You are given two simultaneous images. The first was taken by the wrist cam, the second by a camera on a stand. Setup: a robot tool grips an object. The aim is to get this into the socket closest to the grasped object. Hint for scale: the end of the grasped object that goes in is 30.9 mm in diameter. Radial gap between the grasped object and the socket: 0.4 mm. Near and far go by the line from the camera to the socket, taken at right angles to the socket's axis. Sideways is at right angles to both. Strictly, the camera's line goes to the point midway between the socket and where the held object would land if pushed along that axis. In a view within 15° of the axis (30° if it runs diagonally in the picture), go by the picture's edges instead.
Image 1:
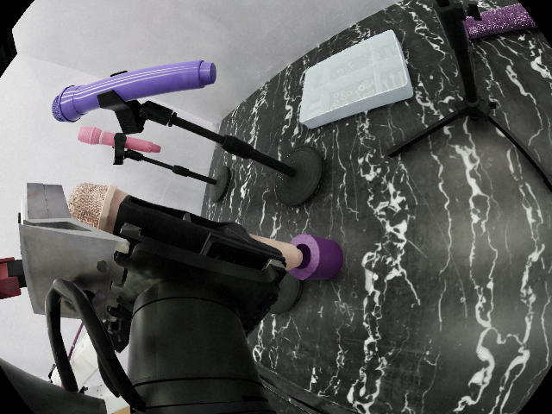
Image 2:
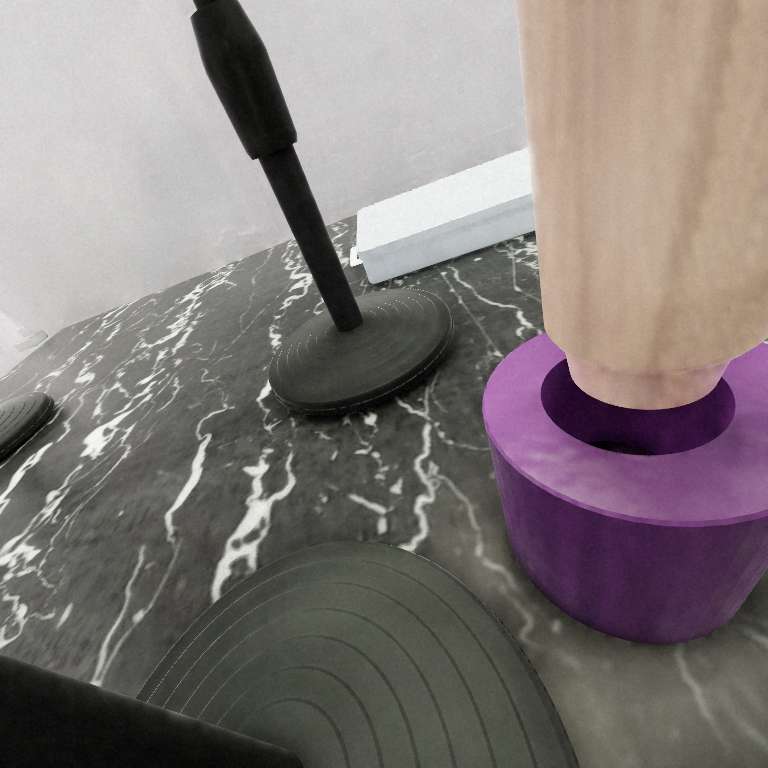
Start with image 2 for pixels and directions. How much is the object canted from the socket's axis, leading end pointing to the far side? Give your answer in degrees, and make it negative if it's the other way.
-1

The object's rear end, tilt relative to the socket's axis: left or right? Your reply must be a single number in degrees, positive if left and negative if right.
+1

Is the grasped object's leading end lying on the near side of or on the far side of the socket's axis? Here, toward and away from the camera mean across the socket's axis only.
near side

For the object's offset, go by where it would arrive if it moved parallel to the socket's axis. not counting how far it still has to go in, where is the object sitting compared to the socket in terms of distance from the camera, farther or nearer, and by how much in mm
nearer, 2 mm
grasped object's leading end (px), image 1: (296, 258)
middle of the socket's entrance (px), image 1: (301, 256)
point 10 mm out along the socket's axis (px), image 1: (295, 255)
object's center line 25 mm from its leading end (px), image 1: (281, 255)
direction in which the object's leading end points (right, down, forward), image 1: [0.74, 0.26, 0.61]
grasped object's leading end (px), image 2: (637, 371)
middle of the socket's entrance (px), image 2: (627, 391)
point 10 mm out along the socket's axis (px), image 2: (631, 351)
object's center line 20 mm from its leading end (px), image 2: (649, 267)
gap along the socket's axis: 7 mm
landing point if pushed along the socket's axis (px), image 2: (633, 400)
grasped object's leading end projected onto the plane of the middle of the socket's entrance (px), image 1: (300, 258)

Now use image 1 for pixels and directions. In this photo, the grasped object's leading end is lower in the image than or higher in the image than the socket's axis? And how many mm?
3 mm lower
